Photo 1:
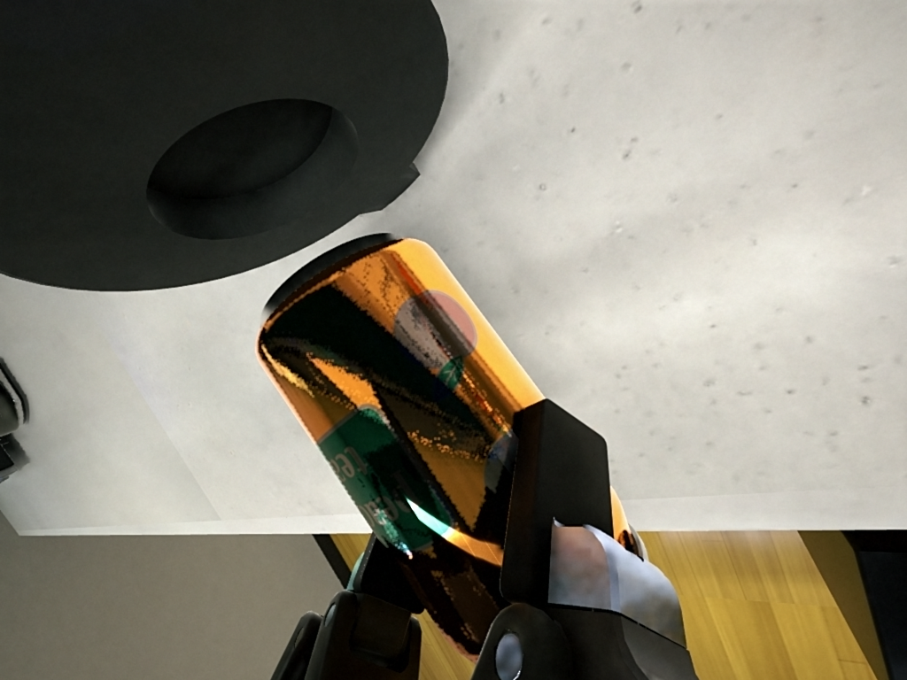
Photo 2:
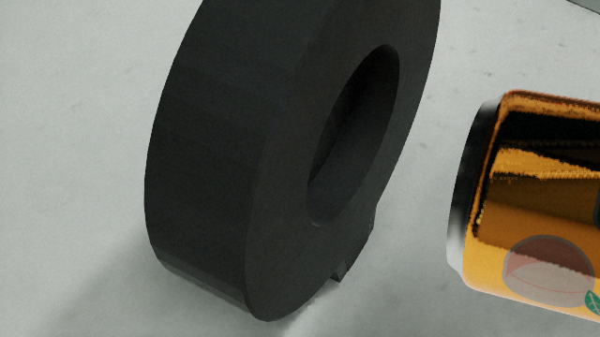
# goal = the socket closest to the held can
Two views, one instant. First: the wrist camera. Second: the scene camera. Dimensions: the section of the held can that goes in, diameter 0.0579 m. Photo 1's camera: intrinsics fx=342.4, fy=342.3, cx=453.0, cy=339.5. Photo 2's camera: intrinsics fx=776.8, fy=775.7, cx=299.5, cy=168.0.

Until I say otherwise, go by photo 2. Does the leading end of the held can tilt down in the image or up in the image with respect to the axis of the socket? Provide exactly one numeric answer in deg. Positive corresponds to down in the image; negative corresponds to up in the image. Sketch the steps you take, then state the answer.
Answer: Leading end at (468, 183)
30 mm back along its center line: (576, 206)
If it were straight, that would be at (570, 225)
The difference has a component of 19.7 px up in the image
At about 3.68 px/mm, that's 19.7 / 3.68 = 5.4 mm
Its rear end leans asin(5.4 / 30) = 10° that way, so its leading end points down in the image
=> 10
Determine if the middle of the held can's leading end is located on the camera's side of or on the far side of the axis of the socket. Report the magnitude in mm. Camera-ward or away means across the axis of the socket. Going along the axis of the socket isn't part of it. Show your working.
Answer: Photo 2: leading end at (468, 183), socket at (355, 137)
Photo 1: leading end at (340, 288), socket at (268, 182)
Let g be the gap along the axis, d the offset away from photo 2's camera, and s the offset downward in photo 2
s ≈ -0.1 mm
In photo 2 it looks 34.7 mm out along the axis: 0.95 g + 0.3 d = 34.7
In photo 1 it looks 1.1 mm across the axis (right is positive): 0.97 d - 0.25 s = 1.1
Solving: g = 36.2 mm, d = 1.1 mm
=> far side, 1.1 mm
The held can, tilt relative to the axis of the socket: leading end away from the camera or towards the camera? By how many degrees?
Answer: 0°
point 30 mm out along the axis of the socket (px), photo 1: (326, 272)
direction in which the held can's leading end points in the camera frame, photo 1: [-0.59, -0.80, 0.08]
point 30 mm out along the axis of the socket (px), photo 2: (447, 175)
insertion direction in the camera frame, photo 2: [-0.86, -0.38, 0.35]
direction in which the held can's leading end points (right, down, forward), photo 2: [-0.91, -0.21, 0.35]
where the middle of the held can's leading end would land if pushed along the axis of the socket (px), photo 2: (356, 137)
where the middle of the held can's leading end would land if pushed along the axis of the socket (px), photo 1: (272, 180)
